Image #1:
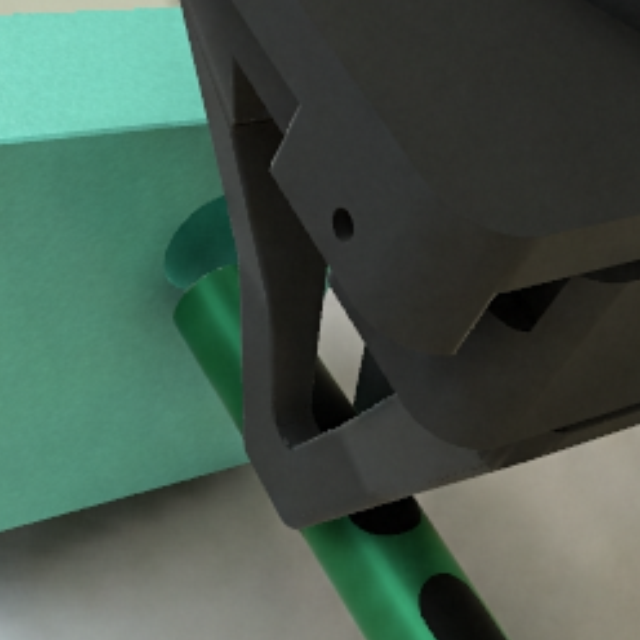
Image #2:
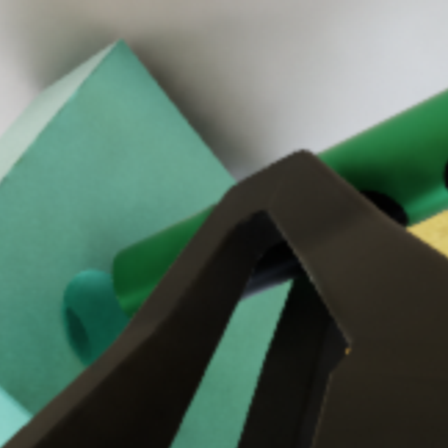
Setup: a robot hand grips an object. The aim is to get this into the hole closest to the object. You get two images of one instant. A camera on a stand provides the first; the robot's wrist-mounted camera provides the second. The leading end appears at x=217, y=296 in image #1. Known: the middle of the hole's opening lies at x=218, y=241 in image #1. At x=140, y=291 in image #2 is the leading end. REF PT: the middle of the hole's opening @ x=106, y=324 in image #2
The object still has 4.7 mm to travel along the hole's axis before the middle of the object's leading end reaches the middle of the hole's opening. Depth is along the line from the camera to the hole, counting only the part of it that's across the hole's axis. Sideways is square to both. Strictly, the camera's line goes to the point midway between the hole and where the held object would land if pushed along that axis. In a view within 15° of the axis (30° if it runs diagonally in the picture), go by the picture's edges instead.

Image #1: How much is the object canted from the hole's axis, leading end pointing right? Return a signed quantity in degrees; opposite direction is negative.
5
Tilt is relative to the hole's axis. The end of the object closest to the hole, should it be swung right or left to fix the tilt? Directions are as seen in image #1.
It should be swung left.
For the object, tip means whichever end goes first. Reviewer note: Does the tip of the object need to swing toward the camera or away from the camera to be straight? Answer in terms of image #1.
The tip needs to swing 3° away from the camera.
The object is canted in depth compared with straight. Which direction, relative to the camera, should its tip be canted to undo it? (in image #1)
Away from the camera
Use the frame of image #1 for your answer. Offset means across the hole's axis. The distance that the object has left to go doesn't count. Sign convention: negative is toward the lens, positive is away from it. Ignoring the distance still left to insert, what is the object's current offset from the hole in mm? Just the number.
5
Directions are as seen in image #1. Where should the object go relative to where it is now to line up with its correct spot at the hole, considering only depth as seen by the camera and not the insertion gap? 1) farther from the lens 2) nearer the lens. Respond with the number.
2
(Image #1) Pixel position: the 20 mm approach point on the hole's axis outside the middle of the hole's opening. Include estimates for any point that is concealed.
x=288, y=326
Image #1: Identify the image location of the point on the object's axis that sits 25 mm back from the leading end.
x=295, y=419
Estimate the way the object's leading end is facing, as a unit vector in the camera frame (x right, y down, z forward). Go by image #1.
[-0.46, -0.67, 0.58]
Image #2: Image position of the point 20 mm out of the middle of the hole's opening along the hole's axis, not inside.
x=190, y=292
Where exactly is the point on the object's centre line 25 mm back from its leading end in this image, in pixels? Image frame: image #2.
x=257, y=239
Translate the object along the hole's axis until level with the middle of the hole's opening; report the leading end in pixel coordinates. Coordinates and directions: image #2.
x=122, y=298
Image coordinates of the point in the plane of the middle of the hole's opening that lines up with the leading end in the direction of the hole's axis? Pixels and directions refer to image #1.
x=202, y=277
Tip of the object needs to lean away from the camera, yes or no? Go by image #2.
Yes
